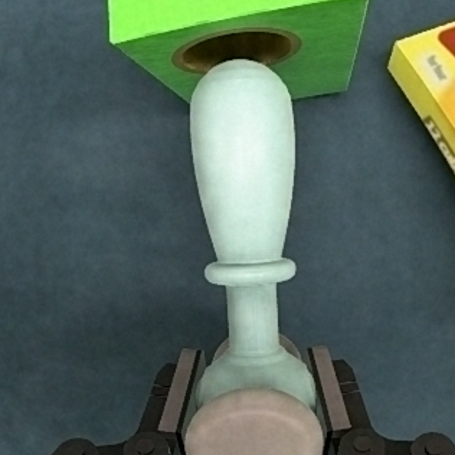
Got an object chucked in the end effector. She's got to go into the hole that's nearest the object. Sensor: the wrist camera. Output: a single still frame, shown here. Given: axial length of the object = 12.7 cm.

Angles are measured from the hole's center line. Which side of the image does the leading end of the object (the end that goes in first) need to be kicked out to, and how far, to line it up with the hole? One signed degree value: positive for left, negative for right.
4°
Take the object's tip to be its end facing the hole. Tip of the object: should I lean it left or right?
Left.
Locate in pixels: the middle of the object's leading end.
(237, 61)
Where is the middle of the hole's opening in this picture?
(237, 53)
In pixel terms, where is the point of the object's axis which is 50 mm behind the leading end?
(247, 219)
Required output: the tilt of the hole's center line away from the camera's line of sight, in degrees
70°
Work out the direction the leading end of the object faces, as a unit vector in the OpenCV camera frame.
[-0.05, -0.98, 0.20]
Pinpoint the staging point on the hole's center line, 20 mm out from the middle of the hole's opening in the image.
(245, 113)
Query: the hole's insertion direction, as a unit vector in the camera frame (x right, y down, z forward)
[-0.12, -0.98, 0.18]
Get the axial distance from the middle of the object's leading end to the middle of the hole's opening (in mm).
3 mm
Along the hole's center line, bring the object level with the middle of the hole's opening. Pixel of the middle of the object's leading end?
(236, 53)
